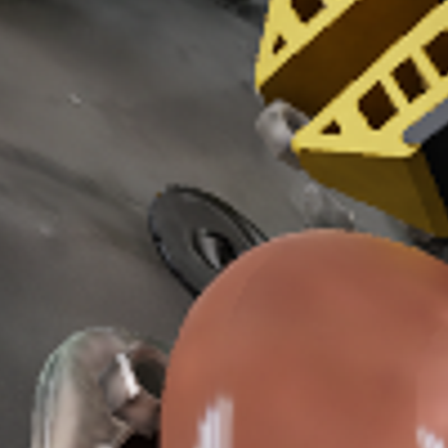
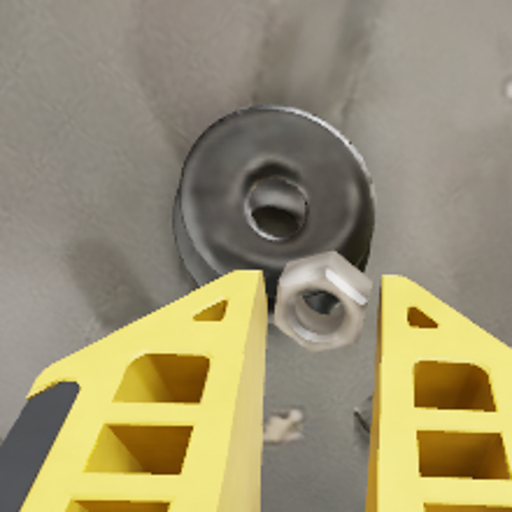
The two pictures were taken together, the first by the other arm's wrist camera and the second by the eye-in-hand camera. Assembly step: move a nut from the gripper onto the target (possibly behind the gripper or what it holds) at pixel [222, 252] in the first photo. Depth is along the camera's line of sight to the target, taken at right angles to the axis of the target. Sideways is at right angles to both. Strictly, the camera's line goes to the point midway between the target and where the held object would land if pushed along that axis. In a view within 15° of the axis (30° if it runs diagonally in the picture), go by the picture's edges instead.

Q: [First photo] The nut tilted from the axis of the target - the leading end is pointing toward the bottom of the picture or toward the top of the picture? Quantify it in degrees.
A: up, 4.9 degrees
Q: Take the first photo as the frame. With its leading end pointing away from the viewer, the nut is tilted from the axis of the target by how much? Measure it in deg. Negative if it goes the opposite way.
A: -3.3
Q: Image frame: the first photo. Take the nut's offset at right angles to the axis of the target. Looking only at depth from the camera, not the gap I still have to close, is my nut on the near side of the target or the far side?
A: It's on the far side.
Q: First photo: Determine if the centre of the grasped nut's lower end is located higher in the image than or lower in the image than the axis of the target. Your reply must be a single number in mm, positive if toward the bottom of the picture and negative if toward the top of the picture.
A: -8.5
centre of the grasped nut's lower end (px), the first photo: (280, 142)
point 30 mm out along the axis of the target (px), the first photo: (285, 189)
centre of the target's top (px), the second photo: (276, 209)
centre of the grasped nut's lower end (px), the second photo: (326, 293)
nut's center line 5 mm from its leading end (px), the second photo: (321, 307)
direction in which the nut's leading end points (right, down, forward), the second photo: [0.10, -0.53, 0.84]
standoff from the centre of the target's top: 31.2 mm
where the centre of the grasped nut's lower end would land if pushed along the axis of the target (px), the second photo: (347, 237)
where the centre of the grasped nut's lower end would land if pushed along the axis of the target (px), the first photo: (217, 208)
